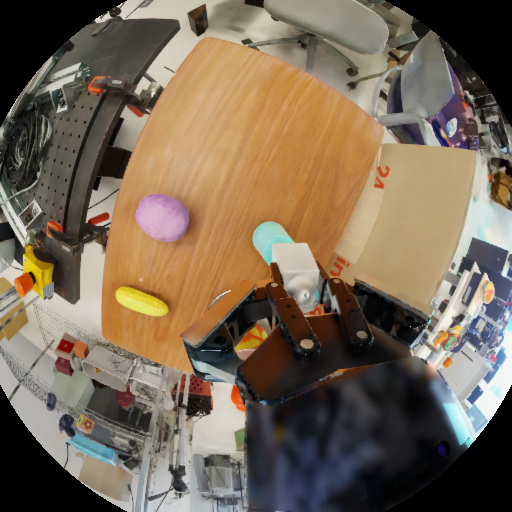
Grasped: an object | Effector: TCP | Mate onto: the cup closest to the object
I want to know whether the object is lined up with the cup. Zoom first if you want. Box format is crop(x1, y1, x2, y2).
crop(240, 220, 360, 340)
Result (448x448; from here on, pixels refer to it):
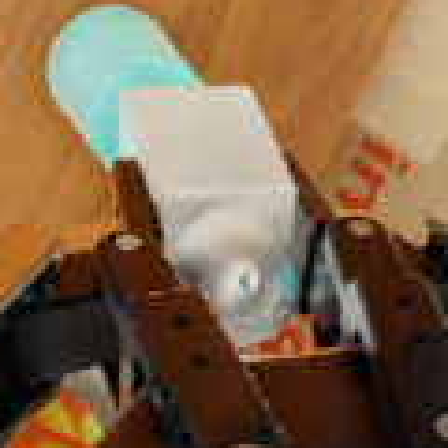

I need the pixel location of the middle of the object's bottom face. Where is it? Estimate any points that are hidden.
(184, 147)

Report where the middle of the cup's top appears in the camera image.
(151, 121)

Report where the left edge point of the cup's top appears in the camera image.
(87, 123)

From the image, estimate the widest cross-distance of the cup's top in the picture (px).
128

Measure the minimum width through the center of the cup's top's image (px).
117

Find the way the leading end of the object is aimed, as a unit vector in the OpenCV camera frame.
[0.01, -0.37, 0.93]

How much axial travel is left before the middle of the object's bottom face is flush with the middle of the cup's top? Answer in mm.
Unclear at this size: about 10 to 33 mm. A closer look would help.

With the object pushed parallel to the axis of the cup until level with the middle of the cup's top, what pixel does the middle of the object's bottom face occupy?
(164, 122)

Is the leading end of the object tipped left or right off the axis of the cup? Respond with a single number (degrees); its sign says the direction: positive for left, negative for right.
-7.2

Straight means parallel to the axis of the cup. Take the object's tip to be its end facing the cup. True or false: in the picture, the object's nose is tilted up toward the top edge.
True

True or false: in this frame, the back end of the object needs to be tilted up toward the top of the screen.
True

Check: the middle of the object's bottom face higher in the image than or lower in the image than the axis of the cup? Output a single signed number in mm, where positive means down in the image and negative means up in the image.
0.5

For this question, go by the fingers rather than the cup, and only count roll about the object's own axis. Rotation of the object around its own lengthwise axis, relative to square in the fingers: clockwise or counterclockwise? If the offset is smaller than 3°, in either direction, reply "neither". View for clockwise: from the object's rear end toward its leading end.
neither
